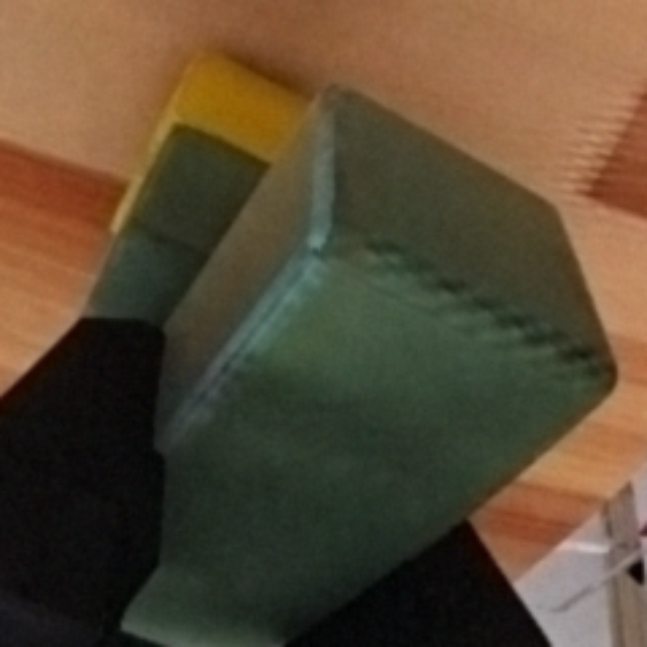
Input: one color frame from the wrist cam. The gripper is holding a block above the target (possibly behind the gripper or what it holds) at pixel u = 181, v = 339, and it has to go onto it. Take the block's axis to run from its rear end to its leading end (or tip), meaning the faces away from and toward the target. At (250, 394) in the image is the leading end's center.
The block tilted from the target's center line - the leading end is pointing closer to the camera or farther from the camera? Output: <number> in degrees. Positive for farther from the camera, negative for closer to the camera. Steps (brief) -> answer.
If it were straight, the block would be seen about 50° from end-on
It's seen about 46° from end-on
Its rear end leans 50 - 46 = 4° closer to the camera, so its leading end points farther from the camera
So: +4
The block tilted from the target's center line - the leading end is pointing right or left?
left
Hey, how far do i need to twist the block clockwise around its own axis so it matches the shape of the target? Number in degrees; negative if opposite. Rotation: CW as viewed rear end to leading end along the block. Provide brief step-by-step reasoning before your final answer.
Across its leading end, its midline runs from (147, 346) to (346, 436)
Matched to the target, that would run from (142, 356) to (353, 428)
So it's rolled about 8° clockwise
So: -8
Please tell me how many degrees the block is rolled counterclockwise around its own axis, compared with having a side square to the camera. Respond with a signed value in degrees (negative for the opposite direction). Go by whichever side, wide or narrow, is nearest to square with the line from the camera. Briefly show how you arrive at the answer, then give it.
Across its leading end, its midline runs from (147, 346) to (346, 436)
Square to the camera, that would run from (137, 378) to (364, 407)
So it's rolled about 24° clockwise
So: -24
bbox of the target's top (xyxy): [62, 223, 323, 431]
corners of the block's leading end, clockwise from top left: (331, 68), (560, 203), (201, 572), (39, 504)
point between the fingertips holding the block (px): (229, 457)
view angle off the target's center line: 48°
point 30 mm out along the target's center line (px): (121, 518)
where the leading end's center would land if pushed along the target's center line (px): (260, 352)
